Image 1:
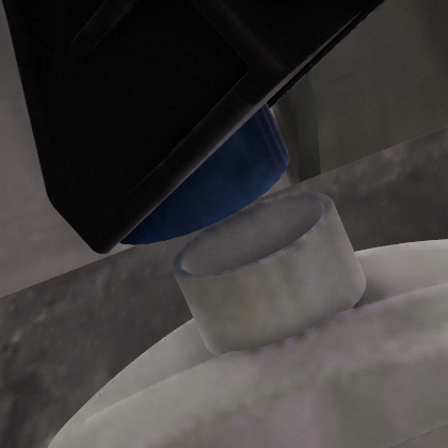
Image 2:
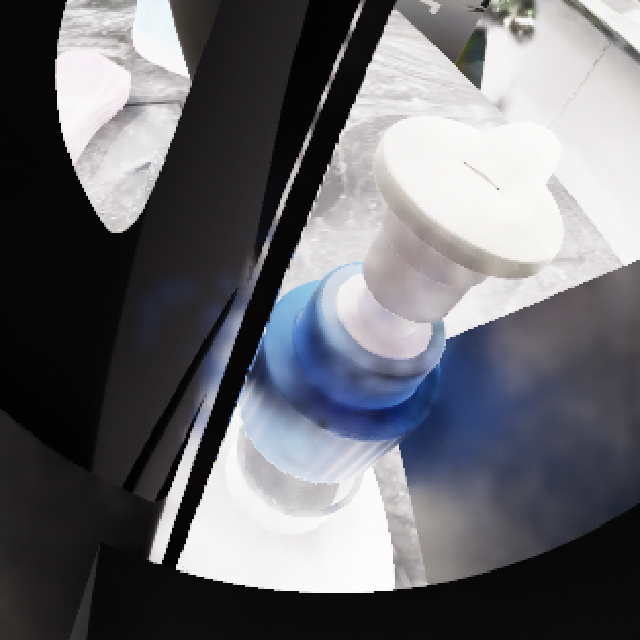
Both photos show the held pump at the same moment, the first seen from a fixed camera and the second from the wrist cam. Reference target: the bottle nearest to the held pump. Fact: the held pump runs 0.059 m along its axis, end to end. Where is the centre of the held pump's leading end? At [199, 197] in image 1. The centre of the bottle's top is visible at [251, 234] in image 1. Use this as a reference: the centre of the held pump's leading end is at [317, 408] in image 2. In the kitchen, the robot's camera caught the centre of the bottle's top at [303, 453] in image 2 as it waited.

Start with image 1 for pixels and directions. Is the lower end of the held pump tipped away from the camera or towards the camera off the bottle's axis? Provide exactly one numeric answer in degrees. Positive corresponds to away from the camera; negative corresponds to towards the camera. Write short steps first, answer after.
If it were straight, the held pump would be seen about 71° from end-on
It's seen about 72° from end-on
Its tail end leans 72 - 71 = 1° away from the camera, so its lower end points towards the camera
Answer: -1

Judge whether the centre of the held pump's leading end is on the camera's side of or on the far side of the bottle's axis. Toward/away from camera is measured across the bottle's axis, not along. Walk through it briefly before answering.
Image 1: lower end at [199, 197], bottle at [251, 234]
Image 2: lower end at [317, 408], bottle at [303, 453]
Let g be the gap along the axis, d the offset away from image 1's camera, and s the offset to the right in image 1
s ≈ -5.0 mm
In image 1 it looks 8.3 mm out along the axis: 0.94 g + 0.33 d = 8.3
In image 2 it looks 8.2 mm out along the axis: 0.45 g + 0.83 d - 0.33 s = 8.2
Solving: g = 7.5 mm, d = 3.8 mm
Answer: Far side
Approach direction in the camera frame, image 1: [0.38, 0.85, 0.36]
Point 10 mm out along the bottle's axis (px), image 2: [319, 433]
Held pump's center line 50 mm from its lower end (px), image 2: [448, 223]
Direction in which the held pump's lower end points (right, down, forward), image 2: [-0.28, 0.52, 0.81]
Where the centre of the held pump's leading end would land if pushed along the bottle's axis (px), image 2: [305, 424]
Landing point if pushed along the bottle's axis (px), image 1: [218, 239]
